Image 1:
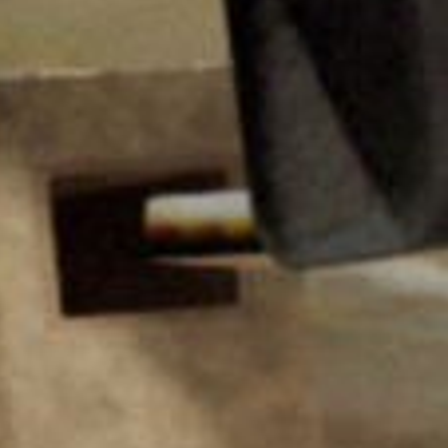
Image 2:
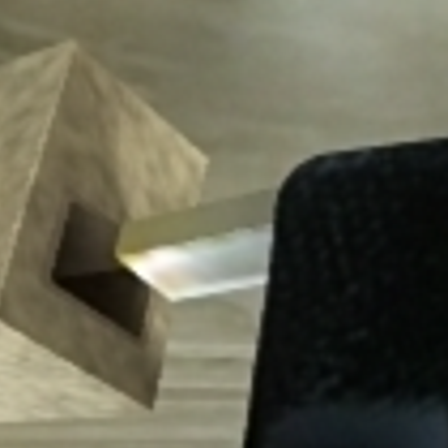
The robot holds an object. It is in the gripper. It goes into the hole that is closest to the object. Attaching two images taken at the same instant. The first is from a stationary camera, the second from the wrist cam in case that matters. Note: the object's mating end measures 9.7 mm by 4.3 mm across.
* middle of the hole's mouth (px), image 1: (144, 241)
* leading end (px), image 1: (194, 233)
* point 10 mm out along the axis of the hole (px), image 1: (228, 226)
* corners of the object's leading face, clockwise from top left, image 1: (138, 197), (250, 205), (249, 267), (137, 261)
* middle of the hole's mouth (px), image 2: (106, 271)
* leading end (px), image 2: (144, 264)
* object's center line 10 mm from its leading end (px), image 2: (219, 247)
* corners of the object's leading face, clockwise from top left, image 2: (123, 223), (173, 270), (164, 303), (113, 256)
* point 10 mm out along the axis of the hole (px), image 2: (175, 260)
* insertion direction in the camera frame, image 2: [-0.87, 0.13, 0.48]
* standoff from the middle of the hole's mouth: 5.7 mm
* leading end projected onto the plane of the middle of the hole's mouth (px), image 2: (105, 270)
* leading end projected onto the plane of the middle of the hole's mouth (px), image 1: (146, 241)
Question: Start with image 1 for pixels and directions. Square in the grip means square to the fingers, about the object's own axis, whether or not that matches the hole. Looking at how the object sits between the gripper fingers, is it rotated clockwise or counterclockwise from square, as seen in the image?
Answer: Clockwise
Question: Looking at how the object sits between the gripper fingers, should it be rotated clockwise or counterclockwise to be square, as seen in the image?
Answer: Counterclockwise
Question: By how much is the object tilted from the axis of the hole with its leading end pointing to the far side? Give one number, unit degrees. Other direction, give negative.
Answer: 2
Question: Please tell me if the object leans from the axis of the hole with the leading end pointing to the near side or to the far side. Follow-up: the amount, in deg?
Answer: far side, 2 deg
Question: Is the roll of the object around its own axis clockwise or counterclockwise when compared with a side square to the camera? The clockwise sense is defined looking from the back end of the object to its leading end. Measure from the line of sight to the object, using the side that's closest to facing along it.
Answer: clockwise
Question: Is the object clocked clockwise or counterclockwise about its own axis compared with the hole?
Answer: clockwise
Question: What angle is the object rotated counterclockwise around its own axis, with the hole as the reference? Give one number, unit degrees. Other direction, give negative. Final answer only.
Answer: -6
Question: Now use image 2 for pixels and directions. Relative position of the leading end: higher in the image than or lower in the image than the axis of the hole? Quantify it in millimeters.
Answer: higher, 0.1 mm
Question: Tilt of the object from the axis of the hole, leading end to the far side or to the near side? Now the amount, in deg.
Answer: near side, 3 deg
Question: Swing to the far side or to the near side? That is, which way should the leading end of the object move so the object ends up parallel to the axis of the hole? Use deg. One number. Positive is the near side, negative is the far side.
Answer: -3
